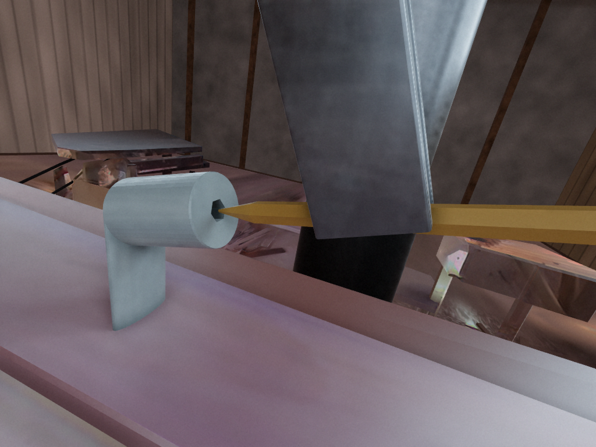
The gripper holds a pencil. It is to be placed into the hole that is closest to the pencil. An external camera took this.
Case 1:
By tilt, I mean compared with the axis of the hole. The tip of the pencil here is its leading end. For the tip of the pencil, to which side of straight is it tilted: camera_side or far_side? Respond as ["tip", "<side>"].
["tip", "far_side"]
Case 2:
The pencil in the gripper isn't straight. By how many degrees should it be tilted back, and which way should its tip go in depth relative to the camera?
9°, tip toward the camera
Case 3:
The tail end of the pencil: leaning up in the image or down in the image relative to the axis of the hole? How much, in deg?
down, 2°
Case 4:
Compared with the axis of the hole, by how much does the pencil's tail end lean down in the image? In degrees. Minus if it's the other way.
2
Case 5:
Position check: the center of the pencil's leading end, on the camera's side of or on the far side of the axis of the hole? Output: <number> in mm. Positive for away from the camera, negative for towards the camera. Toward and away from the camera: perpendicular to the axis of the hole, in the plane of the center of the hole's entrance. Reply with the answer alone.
0.0
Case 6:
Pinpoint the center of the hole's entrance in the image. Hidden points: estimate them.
(218, 210)
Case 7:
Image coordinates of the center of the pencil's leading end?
(219, 210)
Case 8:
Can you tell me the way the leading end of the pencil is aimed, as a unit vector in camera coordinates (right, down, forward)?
[-0.88, -0.05, 0.47]
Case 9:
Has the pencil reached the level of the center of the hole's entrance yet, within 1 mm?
yes
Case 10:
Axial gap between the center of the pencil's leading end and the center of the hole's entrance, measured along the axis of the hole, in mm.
0.4 mm
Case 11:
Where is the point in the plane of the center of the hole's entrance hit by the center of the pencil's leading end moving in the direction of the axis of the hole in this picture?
(218, 210)
